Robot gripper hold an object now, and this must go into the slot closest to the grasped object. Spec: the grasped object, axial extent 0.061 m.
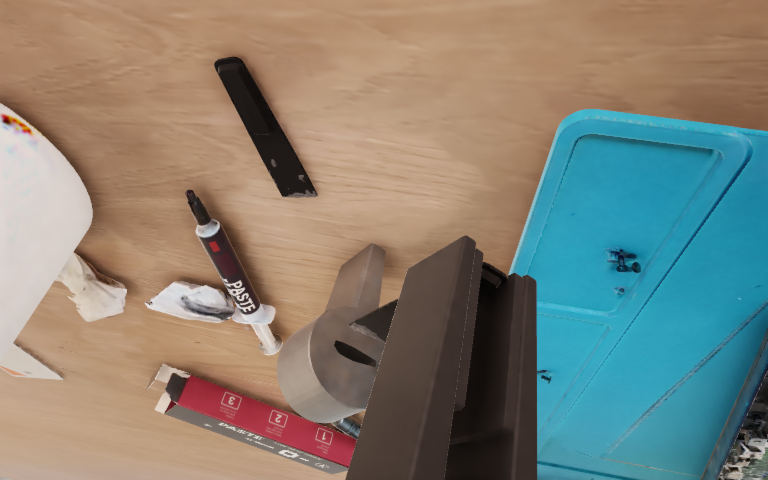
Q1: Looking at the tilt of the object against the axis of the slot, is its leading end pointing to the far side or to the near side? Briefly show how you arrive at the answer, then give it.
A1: Leading end at [366, 334]
50 mm back along its center line: [468, 286]
If it were straight, that would be at [469, 276]
The difference has a component of 5.7 px to the near side
At about 2.41 px/mm, that's 5.7 / 2.41 = 2.4 mm
Its rear end leans asin(2.4 / 50) = 3° that way, so its leading end points to the far side
Answer: far side
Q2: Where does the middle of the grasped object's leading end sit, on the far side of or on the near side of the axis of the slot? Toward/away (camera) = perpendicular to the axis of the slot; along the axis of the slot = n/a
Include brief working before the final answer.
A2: Leading end at [366, 334], slot at [355, 355]
Gap along the axis ≈ 17.2 mm
Pushed straight in, it lands at [339, 349]
Its miss has a component of 12.0 px to the near side
Scale that way ≈ 2.3 px/mm
Offset = 12.0 / 2.3 = 5.2 mm
Answer: near side
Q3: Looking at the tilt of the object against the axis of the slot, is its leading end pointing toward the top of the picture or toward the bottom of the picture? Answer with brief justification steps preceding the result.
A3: Leading end at [366, 334]
50 mm back along its center line: [468, 286]
If it were straight, that would be at [469, 276]
The difference has a component of 8.4 px toward the bottom of the picture
At about 3.81 px/mm, that's 8.4 / 3.81 = 2.2 mm
Its rear end leans asin(2.2 / 50) = 3° that way, so its leading end points toward the top of the picture
Answer: up
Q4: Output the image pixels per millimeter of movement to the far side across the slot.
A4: 2.3
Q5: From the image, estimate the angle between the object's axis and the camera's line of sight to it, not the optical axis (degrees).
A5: 36°
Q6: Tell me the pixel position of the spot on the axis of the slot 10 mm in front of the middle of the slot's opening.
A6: [371, 346]
